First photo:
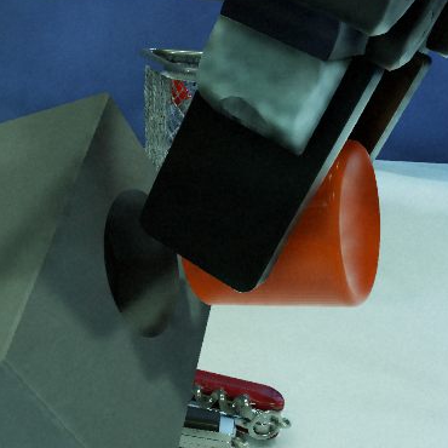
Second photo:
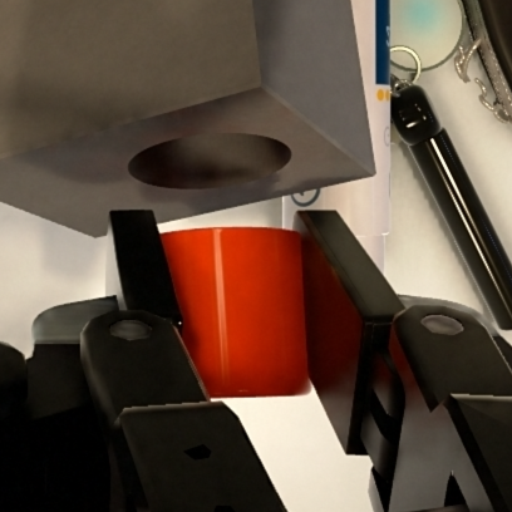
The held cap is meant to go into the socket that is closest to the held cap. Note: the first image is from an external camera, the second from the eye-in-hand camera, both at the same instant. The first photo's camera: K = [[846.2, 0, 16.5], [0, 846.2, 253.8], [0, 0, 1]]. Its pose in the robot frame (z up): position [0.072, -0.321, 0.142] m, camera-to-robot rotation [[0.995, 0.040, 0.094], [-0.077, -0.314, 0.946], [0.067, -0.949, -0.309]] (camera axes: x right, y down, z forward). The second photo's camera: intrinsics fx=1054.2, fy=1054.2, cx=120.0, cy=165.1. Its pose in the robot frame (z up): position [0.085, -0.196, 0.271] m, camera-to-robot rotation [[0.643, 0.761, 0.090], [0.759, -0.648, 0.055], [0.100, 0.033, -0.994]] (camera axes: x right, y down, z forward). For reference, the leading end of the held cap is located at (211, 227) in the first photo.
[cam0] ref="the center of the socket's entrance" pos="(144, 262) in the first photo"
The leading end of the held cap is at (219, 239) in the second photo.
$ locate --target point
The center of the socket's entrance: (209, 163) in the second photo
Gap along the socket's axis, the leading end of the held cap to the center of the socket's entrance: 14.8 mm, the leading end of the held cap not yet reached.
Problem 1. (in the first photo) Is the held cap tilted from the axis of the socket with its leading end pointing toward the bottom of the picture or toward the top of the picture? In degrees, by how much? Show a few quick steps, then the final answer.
Leading end at (211, 227)
20 mm back along its center line: (327, 224)
If it were straight, that would be at (325, 208)
The difference has a component of 16.5 px toward the bottom of the picture
At about 6.18 px/mm, that's 16.5 / 6.18 = 2.7 mm
Its back end leans asin(2.7 / 20) = 8° that way, so its leading end points toward the top of the picture
Answer: Up, 8°
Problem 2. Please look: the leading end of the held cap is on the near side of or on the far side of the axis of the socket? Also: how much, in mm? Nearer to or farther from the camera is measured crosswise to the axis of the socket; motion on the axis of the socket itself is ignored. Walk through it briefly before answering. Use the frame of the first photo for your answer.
The first photo: leading end at (211, 227), socket at (144, 262)
The second photo: leading end at (219, 239), socket at (209, 163)
Let g be the gap along the axis, d the offset away from the first photo's camera, and s the offset downward in the first photo
s ≈ -4.3 mm
In the first photo it looks 12.5 mm out along the axis: 0.88 g + 0.48 d + 0.01 s = 12.5
In the second photo it looks 0.5 mm across the axis (right is positive): 0.94 d - 0.33 s = 0.5
Solving: g = 14.8 mm, d = -1.0 mm
Answer: Near side, 1.0 mm
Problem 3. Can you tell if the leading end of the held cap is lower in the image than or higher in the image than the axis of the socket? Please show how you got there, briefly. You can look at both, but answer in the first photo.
Leading end at (211, 227), socket at (144, 262)
Gap along the axis ≈ 14.8 mm
Pushed straight in, it lands at (137, 240)
Its miss has a component of 22.9 px toward the top of the picture
Scale that way ≈ 5.35 px/mm
Offset = 22.9 / 5.35 = 4.3 mm
Answer: Higher
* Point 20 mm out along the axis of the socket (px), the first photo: (245, 247)
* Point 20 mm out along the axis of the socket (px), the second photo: (219, 276)
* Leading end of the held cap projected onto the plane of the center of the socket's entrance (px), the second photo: (211, 154)
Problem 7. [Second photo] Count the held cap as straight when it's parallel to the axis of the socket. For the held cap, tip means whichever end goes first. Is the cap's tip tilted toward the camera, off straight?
Yes.
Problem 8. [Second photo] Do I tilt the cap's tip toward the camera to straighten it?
No.
